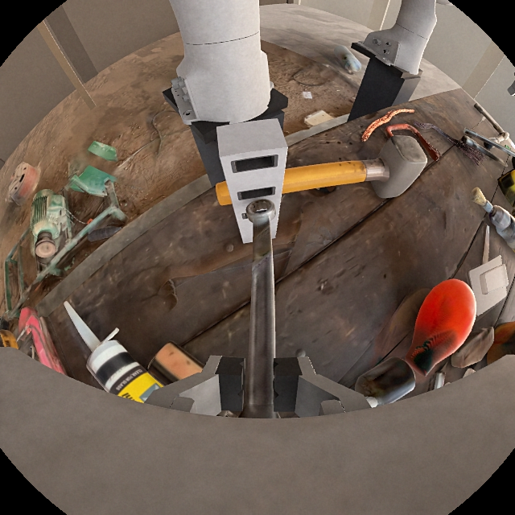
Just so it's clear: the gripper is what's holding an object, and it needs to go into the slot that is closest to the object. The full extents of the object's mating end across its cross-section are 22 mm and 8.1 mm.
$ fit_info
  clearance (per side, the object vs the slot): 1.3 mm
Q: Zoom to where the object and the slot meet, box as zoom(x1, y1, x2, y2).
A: zoom(180, 120, 330, 270)
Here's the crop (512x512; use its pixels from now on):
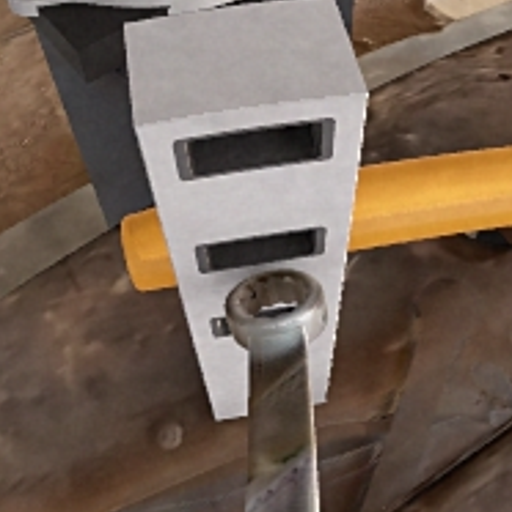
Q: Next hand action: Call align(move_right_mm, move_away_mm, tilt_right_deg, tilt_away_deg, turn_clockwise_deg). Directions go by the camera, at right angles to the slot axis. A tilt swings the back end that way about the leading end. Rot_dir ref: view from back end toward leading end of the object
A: align(-1.5, -8.1, 7, 27, 9)
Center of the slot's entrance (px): (261, 249)
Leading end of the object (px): (274, 282)
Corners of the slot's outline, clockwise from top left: (204, 246), (316, 229), (314, 254), (208, 270)
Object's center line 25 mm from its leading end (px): (274, 350)
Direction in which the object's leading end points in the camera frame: [0.02, -0.75, 0.66]
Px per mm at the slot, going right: 4.5
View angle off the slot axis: 58.8°
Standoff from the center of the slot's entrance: 4.5 mm
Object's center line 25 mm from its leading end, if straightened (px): (294, 380)
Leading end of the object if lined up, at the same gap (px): (264, 266)
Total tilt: 28.2°
